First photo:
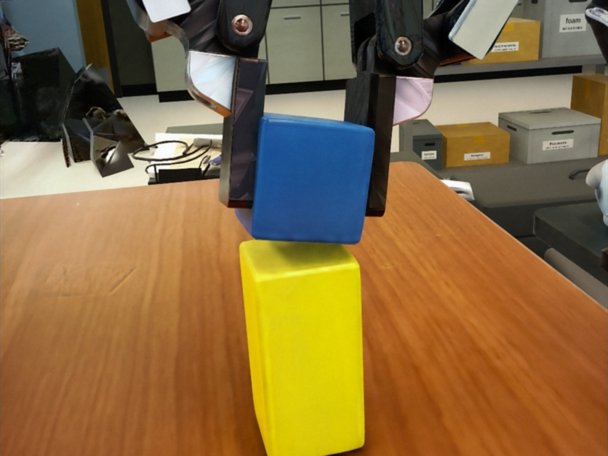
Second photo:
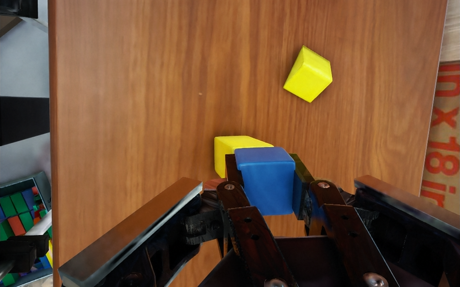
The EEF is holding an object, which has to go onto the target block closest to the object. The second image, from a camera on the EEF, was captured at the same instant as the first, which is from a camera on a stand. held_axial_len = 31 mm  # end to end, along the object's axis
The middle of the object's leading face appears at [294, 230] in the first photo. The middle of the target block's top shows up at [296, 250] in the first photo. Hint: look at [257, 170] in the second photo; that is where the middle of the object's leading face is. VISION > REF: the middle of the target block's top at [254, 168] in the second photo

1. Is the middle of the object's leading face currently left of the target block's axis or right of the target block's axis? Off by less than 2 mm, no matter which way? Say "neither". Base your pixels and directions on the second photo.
neither
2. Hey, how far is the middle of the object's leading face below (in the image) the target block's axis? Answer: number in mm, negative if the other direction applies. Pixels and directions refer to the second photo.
-0.4
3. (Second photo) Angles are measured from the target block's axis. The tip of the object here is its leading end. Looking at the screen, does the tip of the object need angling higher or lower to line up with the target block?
Lower
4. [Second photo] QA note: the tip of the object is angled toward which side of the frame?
Right
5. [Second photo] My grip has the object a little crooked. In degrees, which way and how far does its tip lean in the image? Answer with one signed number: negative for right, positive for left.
-11°
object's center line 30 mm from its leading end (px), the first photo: [306, 121]
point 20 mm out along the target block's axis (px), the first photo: [292, 182]
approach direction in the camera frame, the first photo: [0.05, 0.94, 0.34]
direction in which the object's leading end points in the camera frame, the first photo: [-0.11, 0.97, 0.20]
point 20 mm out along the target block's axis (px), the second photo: [265, 176]
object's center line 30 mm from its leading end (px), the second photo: [266, 189]
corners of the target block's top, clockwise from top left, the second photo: [231, 147], [275, 145], [275, 188], [232, 192]
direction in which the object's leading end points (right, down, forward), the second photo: [-0.05, -0.24, 0.97]
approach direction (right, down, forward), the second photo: [-0.24, -0.13, 0.96]
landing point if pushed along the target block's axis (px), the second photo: [254, 168]
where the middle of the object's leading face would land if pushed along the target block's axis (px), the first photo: [295, 251]
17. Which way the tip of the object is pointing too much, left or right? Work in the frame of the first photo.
It points too much to the left.
